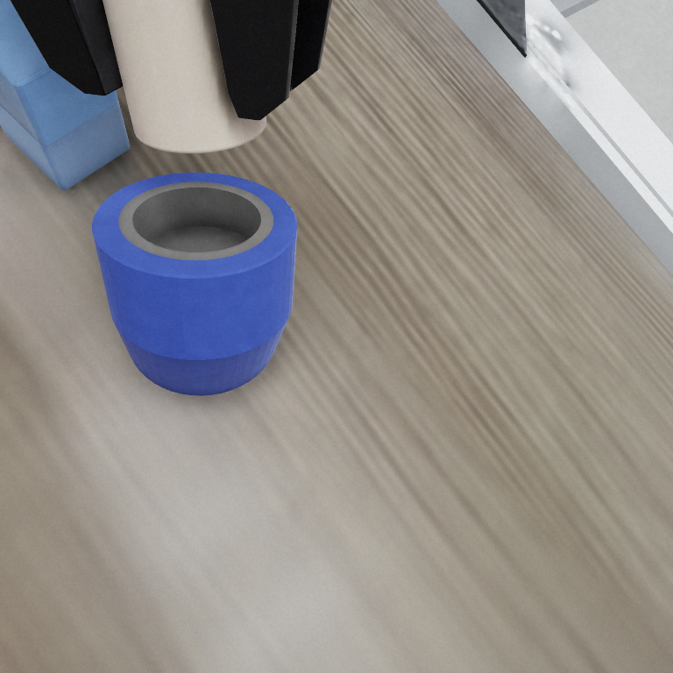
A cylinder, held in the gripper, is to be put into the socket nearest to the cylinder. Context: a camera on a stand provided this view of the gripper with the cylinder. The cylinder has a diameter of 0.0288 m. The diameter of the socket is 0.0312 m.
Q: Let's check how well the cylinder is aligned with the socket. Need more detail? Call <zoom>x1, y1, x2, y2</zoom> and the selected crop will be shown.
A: <zoom>40, 0, 440, 400</zoom>
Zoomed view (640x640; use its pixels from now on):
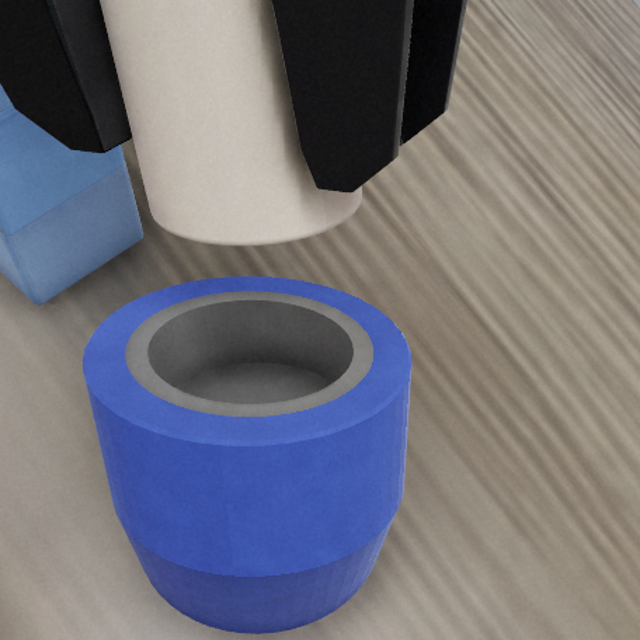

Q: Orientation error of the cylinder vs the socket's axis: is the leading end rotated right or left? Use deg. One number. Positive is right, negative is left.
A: 5.3

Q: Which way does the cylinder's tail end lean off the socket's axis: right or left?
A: left

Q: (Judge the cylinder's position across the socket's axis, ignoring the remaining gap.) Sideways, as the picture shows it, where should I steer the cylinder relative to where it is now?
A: Further left

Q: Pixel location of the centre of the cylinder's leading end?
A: [258, 204]

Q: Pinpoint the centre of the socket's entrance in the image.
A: [252, 347]

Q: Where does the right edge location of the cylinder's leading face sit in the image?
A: [361, 197]

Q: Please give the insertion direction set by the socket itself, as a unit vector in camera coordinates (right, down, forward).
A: [-0.10, 0.74, 0.67]

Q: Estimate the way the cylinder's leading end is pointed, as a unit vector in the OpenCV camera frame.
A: [-0.01, 0.74, 0.67]

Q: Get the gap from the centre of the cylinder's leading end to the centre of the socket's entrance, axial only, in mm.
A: 22.8

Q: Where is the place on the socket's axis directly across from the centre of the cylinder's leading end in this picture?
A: [242, 203]

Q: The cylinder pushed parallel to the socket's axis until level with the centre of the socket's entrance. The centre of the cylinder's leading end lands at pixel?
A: [267, 348]

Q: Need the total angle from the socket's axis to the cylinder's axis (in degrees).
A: 5.4
